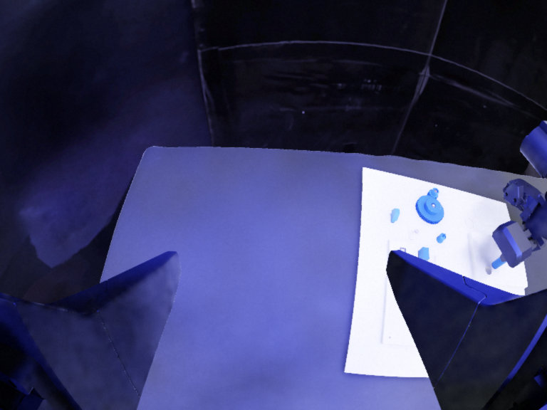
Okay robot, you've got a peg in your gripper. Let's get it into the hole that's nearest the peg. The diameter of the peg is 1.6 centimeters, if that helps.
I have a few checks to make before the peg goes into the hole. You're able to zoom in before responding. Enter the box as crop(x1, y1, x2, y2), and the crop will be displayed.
crop(440, 210, 540, 310)
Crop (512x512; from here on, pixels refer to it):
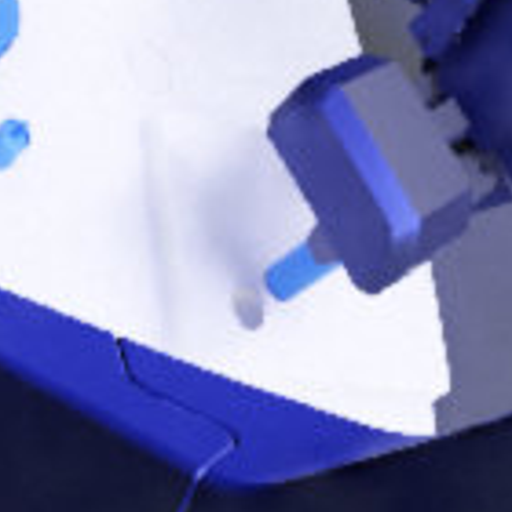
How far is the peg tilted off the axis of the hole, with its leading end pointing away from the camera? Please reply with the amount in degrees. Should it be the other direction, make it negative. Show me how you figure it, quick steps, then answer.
If it were straight, the peg would be seen about 49° from end-on
It's seen about 48° from end-on
Its rear end leans 49 - 48 = 1° towards the camera, so its leading end points away from the camera
Answer: 1
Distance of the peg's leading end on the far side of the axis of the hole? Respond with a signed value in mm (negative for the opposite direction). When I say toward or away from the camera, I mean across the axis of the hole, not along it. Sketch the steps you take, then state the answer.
Leading end at (279, 283), hole at (248, 309)
Gap along the axis ≈ 10.5 mm
Pushed straight in, it lands at (261, 294)
Its miss has a component of 18.5 px away from the camera
Scale that way ≈ 1.76 px/mm
Offset = 18.5 / 1.76 = 10.5 mm
Answer: 10.5
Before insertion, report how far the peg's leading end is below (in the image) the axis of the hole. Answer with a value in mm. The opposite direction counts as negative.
-1.8
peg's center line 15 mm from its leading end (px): (303, 265)
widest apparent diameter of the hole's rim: 44 px
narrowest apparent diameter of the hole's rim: 29 px
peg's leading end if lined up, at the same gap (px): (265, 297)
